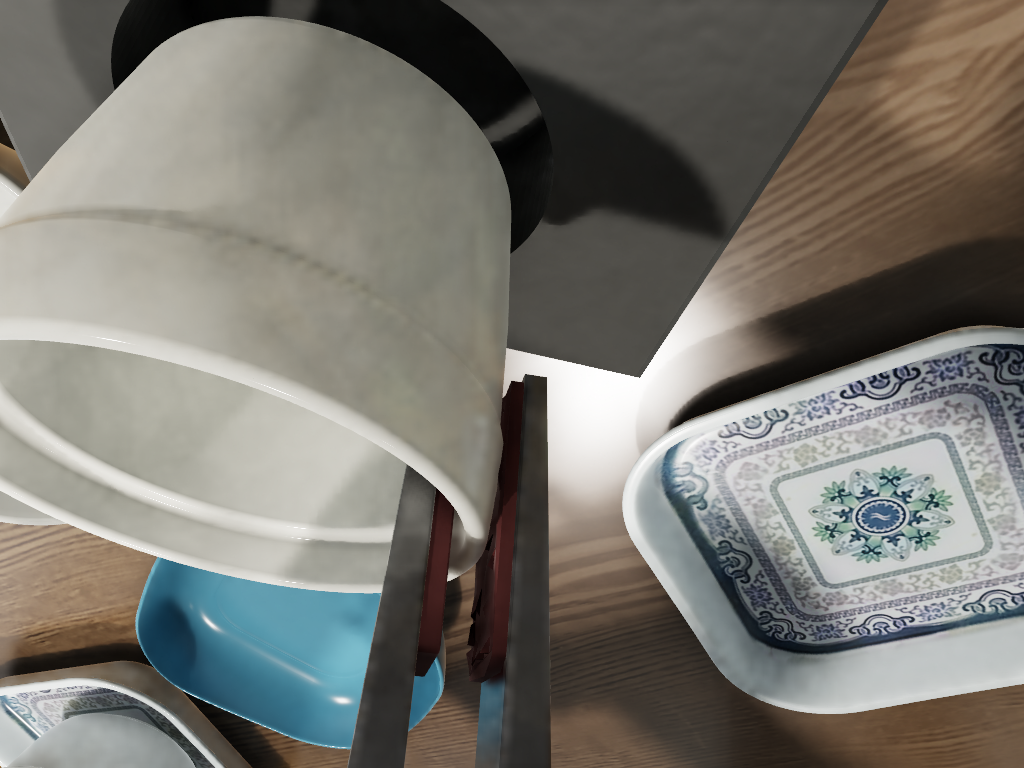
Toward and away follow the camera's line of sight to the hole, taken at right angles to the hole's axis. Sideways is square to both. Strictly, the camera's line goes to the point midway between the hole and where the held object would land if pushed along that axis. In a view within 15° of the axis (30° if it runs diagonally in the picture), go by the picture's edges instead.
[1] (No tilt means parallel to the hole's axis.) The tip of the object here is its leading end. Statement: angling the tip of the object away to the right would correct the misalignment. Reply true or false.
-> false
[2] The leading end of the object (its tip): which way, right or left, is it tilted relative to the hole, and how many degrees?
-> Right, 2°
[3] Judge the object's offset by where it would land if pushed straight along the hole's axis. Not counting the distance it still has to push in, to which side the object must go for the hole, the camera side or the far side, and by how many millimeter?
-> To the camera side, 4.2 mm.
